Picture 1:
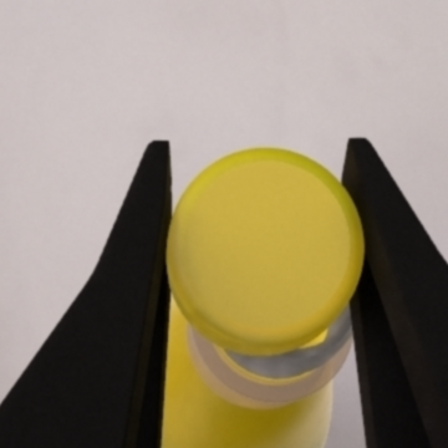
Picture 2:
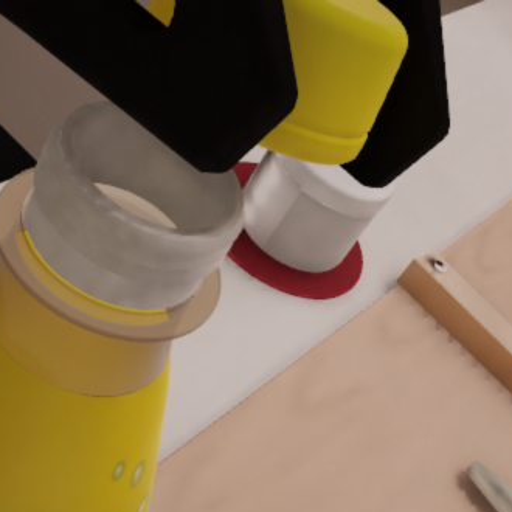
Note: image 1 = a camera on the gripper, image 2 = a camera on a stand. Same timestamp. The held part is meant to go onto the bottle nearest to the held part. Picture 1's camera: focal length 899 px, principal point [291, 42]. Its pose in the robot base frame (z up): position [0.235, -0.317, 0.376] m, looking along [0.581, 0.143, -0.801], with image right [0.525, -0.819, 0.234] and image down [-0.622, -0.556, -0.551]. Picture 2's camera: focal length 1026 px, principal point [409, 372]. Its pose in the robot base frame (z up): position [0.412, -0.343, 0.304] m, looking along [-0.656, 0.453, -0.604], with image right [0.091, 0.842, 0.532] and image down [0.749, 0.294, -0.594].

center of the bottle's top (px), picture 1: [292, 287]
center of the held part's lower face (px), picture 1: [260, 257]
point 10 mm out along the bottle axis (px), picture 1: [306, 267]
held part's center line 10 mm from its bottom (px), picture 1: [264, 249]
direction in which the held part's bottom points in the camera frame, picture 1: [-0.09, 0.35, 0.93]
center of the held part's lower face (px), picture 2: [247, 102]
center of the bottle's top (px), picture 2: [156, 167]
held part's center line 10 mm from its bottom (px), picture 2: [280, 32]
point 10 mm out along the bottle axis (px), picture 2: [187, 110]
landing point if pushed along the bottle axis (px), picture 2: [209, 168]
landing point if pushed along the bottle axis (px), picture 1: [246, 281]
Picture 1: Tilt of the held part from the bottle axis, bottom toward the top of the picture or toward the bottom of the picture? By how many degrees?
14 degrees up
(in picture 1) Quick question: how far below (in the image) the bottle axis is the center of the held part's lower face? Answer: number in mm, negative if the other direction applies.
-0.3
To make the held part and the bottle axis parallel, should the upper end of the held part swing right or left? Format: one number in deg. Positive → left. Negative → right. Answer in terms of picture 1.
-8
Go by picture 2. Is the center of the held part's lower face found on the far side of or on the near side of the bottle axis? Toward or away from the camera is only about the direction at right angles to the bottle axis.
far side
